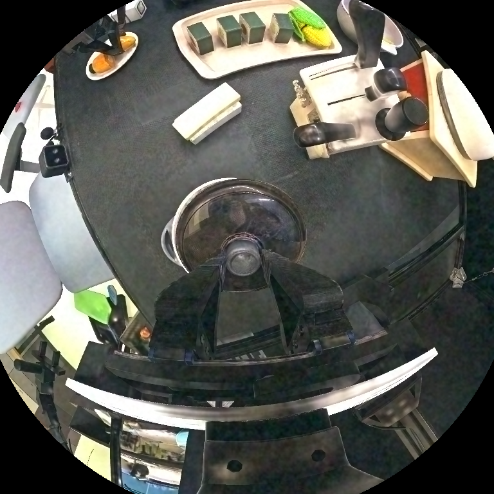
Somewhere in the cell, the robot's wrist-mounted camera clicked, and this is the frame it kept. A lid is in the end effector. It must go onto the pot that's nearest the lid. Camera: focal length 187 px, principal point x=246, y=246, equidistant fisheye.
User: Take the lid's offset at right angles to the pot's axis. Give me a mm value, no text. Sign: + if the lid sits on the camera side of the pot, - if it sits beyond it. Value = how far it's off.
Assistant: 2

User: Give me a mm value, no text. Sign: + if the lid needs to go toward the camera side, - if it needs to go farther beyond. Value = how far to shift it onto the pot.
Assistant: -2

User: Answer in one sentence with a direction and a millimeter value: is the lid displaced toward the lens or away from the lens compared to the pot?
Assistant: It is displaced 2 mm toward the lens.

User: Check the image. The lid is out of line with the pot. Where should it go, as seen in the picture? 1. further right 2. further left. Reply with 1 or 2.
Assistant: 2

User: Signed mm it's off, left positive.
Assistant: -11 mm

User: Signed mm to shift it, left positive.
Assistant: 11 mm

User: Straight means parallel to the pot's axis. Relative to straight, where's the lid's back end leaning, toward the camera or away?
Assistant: It's leaning away from the camera.

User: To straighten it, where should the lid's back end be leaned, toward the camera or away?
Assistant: It should be leaned toward the camera.

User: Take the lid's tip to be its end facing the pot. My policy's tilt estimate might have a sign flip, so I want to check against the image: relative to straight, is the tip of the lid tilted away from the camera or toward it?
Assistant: The tip is tilted toward the camera.

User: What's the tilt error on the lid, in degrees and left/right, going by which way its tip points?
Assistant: 3° left

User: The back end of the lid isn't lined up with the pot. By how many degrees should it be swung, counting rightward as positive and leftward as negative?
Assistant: -3°
